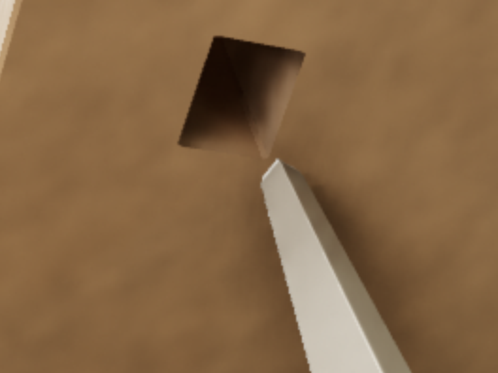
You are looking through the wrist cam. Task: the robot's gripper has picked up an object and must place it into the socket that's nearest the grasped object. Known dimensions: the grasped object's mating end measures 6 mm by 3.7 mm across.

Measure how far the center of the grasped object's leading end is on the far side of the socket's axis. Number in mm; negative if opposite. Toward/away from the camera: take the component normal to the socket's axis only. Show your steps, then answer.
Leading end at x=279, y=172, socket at x=241, y=98
Gap along the axis ≈ 0.6 mm
Pushed straight in, it lands at x=277, y=168
Its miss has a component of 78.4 px to the far side
Scale that way ≈ 10.24 px/mm
Offset = 78.4 / 10.24 = 7.7 mm
So: +7.7

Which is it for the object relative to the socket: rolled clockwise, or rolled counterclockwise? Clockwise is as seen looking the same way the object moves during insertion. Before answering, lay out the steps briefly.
Across its leading end, its midline runs from x=269, y=185 to x=289, y=160
Matched to the socket, that would run from x=274, y=186 to x=284, y=159
So it's rolled about 21° clockwise
So: clockwise

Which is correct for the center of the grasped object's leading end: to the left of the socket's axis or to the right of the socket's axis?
right

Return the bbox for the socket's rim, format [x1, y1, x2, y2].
[176, 34, 306, 159]

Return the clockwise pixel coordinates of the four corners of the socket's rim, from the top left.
x=214, y=34, x=306, y=52, x=267, y=159, x=176, y=145

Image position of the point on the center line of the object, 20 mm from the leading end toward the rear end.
x=343, y=332

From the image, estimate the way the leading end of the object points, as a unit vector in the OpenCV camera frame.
[-0.26, -0.34, 0.90]

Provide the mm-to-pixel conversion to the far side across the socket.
10.6

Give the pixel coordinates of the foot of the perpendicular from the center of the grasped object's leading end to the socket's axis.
x=243, y=102
